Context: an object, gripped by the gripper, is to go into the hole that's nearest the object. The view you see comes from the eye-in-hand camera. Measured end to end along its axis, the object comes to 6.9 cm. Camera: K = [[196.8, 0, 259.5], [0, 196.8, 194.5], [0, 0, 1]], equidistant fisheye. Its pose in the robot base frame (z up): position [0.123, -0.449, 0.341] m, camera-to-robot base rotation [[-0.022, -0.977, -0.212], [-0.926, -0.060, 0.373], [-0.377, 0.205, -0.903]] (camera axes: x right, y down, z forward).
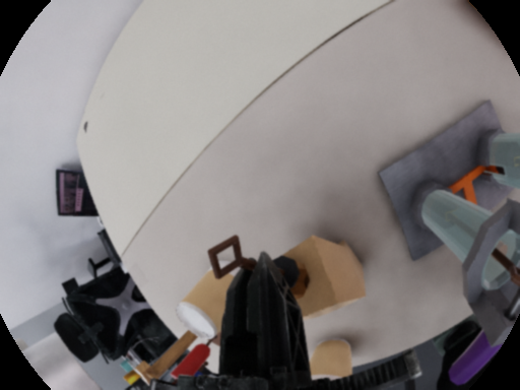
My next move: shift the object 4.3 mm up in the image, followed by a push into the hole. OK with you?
Not yet. That move goes the wrong way. Swing the object's rear end 3.6° down in the image and 13.4° away from the camera, pivoting on its leading end. Shift the object 4.3 mm down in the image. Then slide it straight in.

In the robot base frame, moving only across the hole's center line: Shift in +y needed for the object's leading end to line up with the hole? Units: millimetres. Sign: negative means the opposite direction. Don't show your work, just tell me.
-1.7

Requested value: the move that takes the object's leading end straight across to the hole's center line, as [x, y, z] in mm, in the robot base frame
[-3.0, -1.7, 3.0]

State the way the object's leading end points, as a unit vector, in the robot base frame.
[-0.60, -0.26, -0.76]

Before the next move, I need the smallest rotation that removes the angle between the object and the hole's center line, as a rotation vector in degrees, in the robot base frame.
[-10, -4, 9]
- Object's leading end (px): (283, 273)
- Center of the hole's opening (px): (291, 280)
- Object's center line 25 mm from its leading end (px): (264, 268)
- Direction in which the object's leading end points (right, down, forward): [0.54, 0.45, 0.71]
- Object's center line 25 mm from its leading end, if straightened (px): (256, 270)
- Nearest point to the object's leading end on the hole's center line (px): (284, 280)
